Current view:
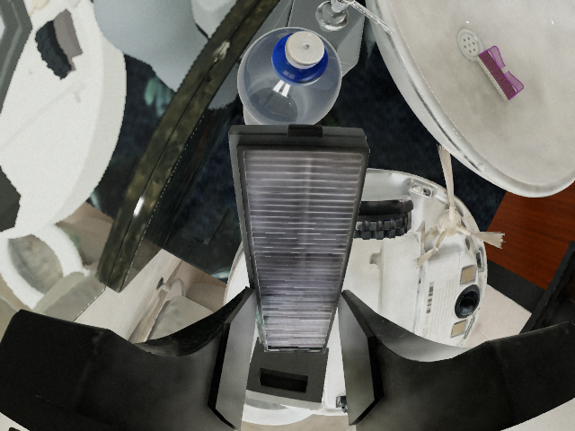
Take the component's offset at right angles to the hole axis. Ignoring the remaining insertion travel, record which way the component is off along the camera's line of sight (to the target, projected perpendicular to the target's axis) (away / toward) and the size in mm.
Toward, 3.9 mm
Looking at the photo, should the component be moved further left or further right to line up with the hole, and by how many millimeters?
Further left, 9.3 mm
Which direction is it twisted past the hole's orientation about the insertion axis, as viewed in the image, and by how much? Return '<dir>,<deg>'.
counterclockwise,9
